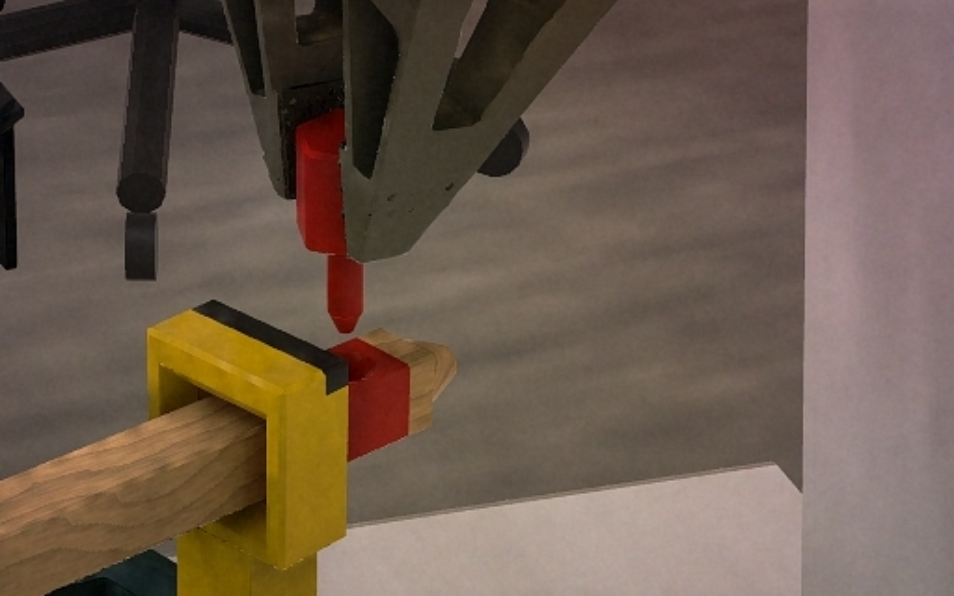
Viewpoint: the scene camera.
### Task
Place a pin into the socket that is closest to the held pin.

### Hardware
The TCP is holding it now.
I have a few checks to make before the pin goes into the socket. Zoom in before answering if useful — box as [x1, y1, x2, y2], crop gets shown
[230, 180, 440, 390]
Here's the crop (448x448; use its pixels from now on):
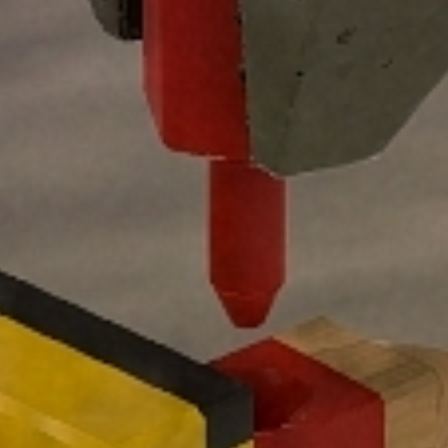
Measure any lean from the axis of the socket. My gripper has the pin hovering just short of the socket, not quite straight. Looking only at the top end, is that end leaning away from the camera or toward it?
Toward the camera.
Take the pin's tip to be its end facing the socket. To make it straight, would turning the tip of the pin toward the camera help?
Yes
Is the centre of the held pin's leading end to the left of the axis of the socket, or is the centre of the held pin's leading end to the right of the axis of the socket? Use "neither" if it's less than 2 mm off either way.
neither
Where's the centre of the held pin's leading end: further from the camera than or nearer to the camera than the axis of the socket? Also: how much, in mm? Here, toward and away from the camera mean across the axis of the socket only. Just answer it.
further, 2.8 mm
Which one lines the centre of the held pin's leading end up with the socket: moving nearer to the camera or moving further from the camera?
nearer
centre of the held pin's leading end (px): [247, 320]
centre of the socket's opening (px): [242, 399]
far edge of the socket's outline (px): [242, 368]
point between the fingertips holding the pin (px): [232, 80]
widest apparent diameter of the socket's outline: 129 px
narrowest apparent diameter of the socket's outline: 61 px
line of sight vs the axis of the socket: 62 degrees
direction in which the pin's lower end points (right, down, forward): [-0.02, 0.82, 0.57]
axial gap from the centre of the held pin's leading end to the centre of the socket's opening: 6.3 mm
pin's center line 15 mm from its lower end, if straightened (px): [250, 168]
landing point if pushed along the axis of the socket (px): [246, 384]
